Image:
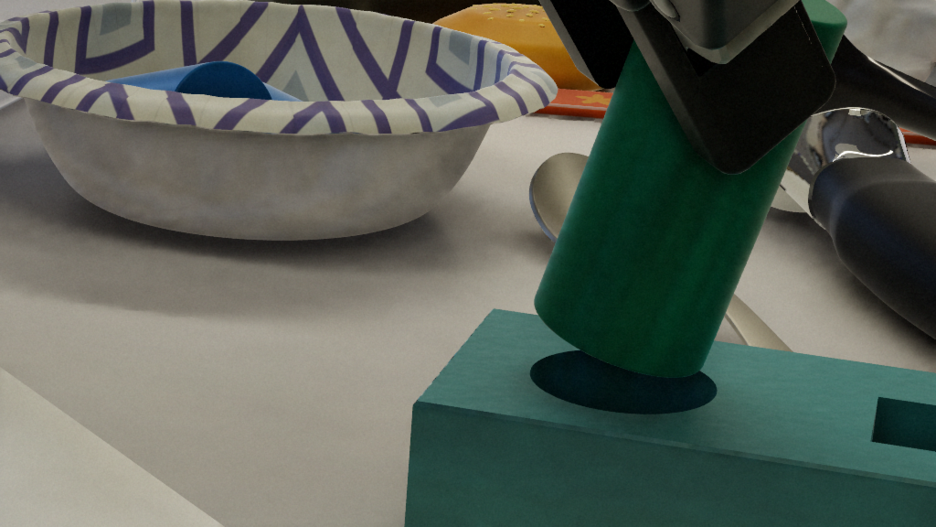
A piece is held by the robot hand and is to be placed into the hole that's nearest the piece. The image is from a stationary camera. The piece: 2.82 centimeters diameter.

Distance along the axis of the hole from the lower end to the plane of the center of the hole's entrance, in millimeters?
6.8 mm
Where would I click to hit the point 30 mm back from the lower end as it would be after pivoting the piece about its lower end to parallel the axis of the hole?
[636, 145]
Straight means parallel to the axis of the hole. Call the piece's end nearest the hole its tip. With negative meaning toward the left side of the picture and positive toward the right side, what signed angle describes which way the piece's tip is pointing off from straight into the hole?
-15°
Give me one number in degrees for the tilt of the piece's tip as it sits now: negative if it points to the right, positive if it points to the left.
+15°
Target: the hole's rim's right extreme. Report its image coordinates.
[717, 390]
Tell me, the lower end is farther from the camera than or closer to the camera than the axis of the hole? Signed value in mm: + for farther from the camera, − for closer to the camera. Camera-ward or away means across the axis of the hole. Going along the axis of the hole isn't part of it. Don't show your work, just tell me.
2.5
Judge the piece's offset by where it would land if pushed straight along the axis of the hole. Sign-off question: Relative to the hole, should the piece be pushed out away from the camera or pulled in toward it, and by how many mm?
In toward the camera, 2.5 mm
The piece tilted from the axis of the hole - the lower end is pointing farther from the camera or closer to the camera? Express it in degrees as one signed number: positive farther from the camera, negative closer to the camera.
3
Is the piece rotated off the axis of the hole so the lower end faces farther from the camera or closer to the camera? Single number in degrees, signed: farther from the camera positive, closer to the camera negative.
3
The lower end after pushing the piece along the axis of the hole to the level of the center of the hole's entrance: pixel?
[614, 374]
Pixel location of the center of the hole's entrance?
[623, 380]
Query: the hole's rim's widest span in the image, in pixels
187 px
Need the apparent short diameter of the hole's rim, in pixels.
62 px
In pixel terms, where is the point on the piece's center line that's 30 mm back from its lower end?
[687, 160]
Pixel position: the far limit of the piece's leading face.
[622, 302]
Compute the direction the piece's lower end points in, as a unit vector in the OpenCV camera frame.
[-0.33, 0.88, 0.34]
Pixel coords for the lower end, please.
[618, 333]
